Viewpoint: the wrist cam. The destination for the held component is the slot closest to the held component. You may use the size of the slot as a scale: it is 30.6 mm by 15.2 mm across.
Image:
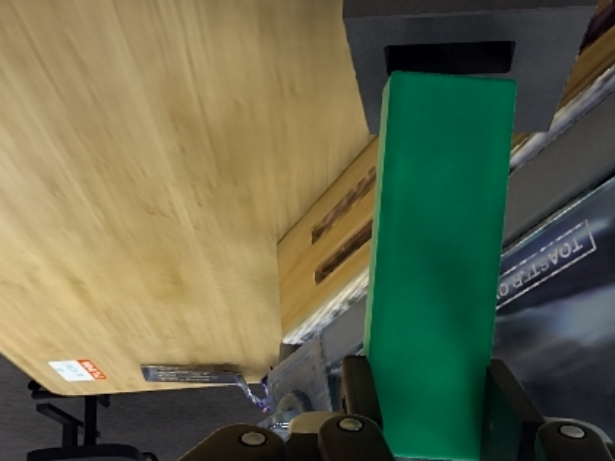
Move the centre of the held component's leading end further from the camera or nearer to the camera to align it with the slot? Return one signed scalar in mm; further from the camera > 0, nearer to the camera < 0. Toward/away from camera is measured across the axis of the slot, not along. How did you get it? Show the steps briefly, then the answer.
Leading end at (448, 82), slot at (448, 59)
Gap along the axis ≈ 7.8 mm
Pushed straight in, it lands at (449, 51)
Its miss has a component of 8.1 px nearer to the camera
Scale that way ≈ 2.16 px/mm
Offset = 8.1 / 2.16 = 3.7 mm
So: 3.7

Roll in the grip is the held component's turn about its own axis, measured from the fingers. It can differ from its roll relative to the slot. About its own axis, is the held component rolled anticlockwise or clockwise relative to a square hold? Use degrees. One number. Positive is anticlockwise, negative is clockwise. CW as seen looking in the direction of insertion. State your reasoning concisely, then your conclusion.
Across its leading end, its midline runs from (386, 78) to (509, 87)
Square in the fingers, that would run from (386, 78) to (509, 86)
So it's rolled about 2° clockwise
So: -2

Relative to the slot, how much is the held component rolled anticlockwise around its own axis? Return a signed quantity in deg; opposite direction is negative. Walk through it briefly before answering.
Across its leading end, its midline runs from (386, 78) to (509, 87)
Matched to the slot, that would run from (386, 82) to (512, 82)
So it's rolled about 13° clockwise
So: -13

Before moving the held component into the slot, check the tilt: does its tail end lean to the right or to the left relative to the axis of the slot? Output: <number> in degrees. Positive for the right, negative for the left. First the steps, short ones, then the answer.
Leading end at (448, 82)
50 mm back along its center line: (430, 291)
If it were straight, that would be at (436, 288)
The difference has a component of 6.0 px to the left
At about 4.26 px/mm, that's 6.0 / 4.26 = 1.4 mm
Its tail end leans asin(1.4 / 50) = 2° that way, so its leading end points to the right
So: -2

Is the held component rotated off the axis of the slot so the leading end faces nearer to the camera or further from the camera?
Nearer

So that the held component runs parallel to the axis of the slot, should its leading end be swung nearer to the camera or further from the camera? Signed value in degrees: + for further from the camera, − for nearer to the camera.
10
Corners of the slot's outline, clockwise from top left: (383, 45), (516, 40), (509, 73), (387, 76)
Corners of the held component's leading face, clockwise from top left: (391, 68), (519, 77), (499, 95), (382, 86)
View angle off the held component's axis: 73°
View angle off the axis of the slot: 61°
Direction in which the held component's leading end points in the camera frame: [0.07, -0.99, -0.09]
